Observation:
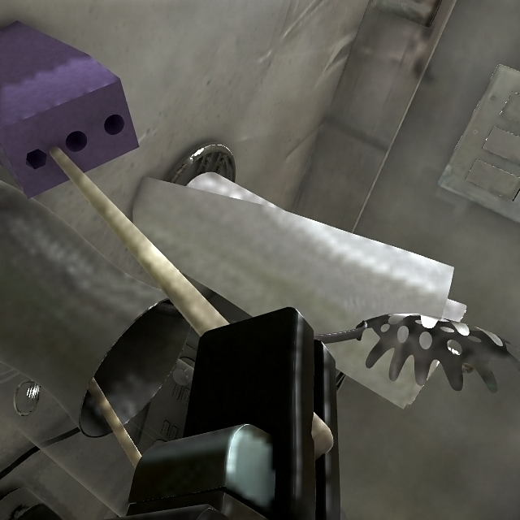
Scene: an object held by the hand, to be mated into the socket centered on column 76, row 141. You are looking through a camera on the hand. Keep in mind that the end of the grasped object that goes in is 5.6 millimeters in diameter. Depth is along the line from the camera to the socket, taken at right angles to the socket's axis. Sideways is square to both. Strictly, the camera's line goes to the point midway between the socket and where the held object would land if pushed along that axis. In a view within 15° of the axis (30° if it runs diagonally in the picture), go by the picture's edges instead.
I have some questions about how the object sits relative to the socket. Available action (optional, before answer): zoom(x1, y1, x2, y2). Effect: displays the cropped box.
zoom(10, 110, 120, 220)
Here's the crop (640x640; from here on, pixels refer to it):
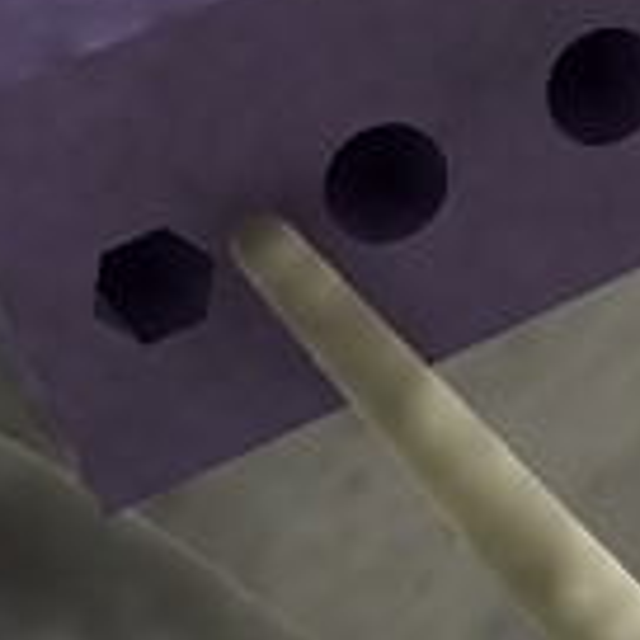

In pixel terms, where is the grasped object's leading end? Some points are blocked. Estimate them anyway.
(260, 241)

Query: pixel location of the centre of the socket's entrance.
(386, 184)

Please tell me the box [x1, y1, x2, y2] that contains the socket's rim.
[323, 123, 448, 244]

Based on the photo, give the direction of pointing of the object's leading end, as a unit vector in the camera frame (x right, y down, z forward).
[-0.49, -0.37, 0.79]

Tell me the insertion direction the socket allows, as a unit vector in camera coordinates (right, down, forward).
[-0.61, -0.55, 0.57]

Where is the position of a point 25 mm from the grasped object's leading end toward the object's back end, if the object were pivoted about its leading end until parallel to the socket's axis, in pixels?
(386, 378)

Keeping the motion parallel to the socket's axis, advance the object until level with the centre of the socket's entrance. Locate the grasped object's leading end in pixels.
(256, 237)

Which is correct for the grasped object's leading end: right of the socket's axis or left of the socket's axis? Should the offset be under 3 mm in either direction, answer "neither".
left

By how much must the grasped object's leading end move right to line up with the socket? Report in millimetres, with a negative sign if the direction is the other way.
10.9

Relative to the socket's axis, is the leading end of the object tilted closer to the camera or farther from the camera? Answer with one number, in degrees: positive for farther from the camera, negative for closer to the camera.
17

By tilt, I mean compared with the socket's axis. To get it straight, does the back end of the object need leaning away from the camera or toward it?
Away from the camera
